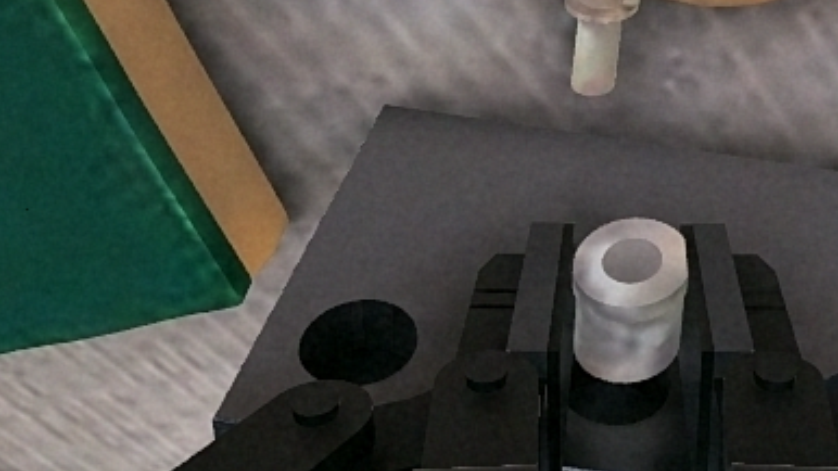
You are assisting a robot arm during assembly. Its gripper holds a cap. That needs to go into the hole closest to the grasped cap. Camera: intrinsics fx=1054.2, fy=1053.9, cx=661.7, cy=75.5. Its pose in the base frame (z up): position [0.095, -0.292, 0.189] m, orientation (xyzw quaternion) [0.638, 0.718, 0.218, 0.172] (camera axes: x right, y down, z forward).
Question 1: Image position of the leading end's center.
[624, 346]

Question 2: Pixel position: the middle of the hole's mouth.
[613, 378]

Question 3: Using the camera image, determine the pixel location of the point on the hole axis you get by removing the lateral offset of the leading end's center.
[619, 342]

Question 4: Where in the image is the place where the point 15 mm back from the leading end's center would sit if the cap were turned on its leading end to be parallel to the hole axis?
[635, 274]

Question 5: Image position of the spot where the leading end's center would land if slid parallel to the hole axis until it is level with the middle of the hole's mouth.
[618, 381]

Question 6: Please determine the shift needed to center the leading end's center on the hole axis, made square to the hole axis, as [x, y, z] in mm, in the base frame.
[0.0, -0.8, -0.7]

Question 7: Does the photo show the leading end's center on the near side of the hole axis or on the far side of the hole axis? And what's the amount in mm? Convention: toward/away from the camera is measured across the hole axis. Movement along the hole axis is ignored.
near side, 1 mm

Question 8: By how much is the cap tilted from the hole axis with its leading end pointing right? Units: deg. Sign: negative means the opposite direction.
3

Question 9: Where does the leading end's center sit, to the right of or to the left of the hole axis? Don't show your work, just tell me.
right
